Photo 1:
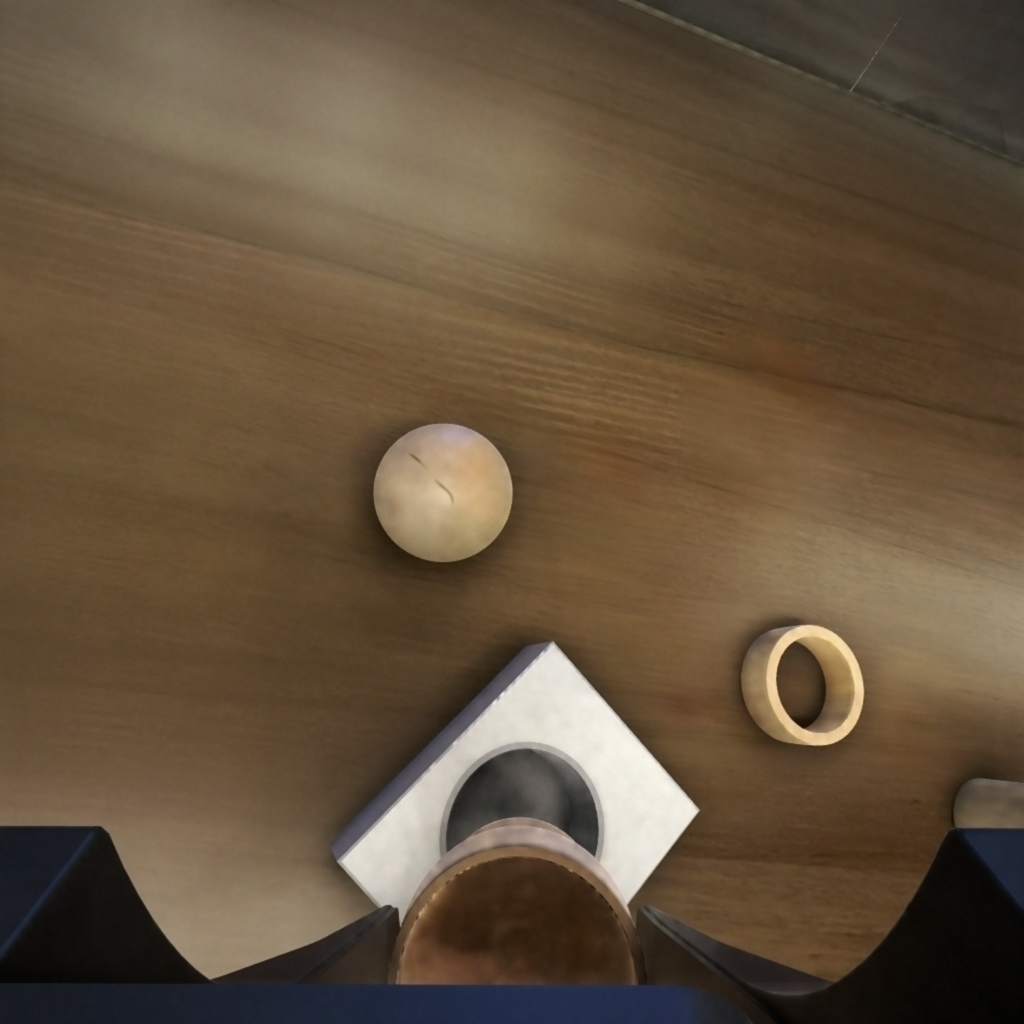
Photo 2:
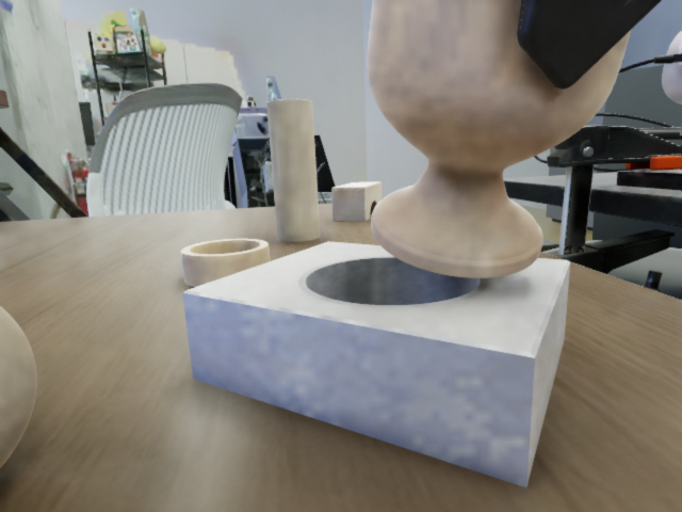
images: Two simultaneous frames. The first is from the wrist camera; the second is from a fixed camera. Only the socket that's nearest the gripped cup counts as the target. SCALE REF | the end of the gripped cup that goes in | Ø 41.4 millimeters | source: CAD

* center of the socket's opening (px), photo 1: [524, 833]
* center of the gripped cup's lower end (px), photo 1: [518, 904]
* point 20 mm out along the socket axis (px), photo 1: [551, 847]
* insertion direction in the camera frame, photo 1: [-0.31, 0.23, 0.92]
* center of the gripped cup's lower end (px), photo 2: [452, 232]
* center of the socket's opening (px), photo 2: [390, 277]
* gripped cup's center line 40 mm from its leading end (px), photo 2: [484, 60]
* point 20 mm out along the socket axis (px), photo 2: [389, 200]
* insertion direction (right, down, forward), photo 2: [0.04, 0.97, 0.22]
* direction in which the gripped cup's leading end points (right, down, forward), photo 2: [-0.03, 0.85, 0.52]
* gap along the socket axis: 11.3 mm
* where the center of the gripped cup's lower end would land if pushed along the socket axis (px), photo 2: [451, 276]
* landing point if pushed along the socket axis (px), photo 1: [505, 893]

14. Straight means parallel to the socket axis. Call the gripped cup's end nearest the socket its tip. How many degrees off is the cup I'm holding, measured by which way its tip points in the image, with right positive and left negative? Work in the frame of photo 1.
19°

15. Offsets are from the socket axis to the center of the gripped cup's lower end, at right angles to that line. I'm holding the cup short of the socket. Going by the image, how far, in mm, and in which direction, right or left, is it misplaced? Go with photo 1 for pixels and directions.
5.6 mm, left

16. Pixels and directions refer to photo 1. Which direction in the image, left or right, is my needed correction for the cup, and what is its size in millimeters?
Right, 5.6 mm

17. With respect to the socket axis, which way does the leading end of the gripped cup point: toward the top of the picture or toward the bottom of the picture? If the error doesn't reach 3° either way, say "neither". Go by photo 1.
neither

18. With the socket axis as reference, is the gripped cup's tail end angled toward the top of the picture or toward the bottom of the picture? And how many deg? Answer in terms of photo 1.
up, 1°

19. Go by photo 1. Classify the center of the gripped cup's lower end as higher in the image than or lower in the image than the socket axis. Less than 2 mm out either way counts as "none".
lower

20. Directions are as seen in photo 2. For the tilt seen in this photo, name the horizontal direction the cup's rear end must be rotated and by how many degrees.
Left, 7°

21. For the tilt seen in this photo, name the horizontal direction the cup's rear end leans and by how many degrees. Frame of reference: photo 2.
Right, 7°
